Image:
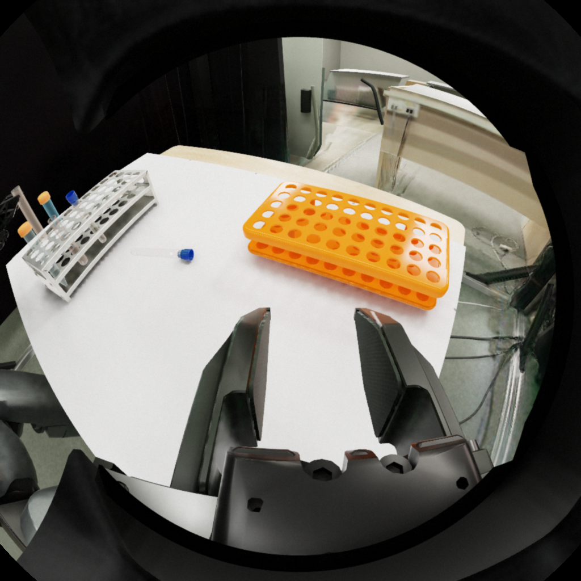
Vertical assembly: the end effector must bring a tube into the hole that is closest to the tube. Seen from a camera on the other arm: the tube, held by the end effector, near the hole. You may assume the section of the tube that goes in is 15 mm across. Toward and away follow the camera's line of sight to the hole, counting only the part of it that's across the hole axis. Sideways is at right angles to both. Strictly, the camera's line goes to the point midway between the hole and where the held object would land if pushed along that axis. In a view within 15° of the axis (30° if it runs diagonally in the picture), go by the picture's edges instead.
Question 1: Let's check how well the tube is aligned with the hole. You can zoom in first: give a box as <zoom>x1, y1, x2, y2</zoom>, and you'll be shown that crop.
<zoom>0, 190, 100, 290</zoom>
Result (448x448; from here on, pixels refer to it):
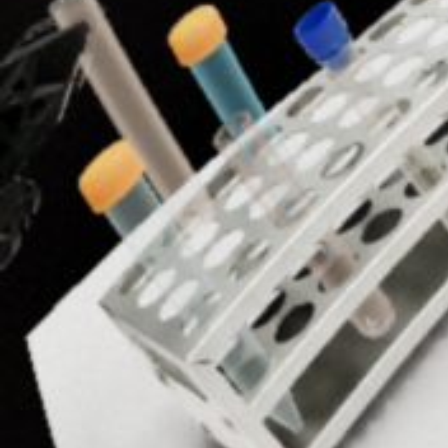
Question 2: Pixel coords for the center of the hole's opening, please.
(199, 238)
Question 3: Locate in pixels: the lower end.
(206, 229)
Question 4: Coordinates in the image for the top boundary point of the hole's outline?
(218, 220)
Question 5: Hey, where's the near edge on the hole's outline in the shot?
(205, 245)
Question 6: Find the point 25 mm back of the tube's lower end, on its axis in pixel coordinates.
(170, 173)
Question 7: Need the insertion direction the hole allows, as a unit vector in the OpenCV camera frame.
[0.03, 0.60, 0.80]
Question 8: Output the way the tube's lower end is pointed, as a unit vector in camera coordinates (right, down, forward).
[0.02, 0.63, 0.78]
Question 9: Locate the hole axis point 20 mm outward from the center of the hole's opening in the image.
(170, 196)
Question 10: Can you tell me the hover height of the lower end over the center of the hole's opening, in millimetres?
2.4
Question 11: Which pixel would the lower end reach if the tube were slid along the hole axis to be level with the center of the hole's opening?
(209, 234)
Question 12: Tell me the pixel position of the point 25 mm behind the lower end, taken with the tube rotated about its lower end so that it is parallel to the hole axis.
(168, 175)
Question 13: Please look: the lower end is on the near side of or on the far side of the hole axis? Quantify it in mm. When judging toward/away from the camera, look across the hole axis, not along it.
Can't tell exactly from this view: somewhere between 12.0 mm to the near side and 0.0 mm. A closer look or another angle would help.
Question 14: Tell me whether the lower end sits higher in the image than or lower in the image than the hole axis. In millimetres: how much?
3.8 mm higher
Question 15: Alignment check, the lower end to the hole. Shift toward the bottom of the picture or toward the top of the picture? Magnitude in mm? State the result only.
3.8 mm down
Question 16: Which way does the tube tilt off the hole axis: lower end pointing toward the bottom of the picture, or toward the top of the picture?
down
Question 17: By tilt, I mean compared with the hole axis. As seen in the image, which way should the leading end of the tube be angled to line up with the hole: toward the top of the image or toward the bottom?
top
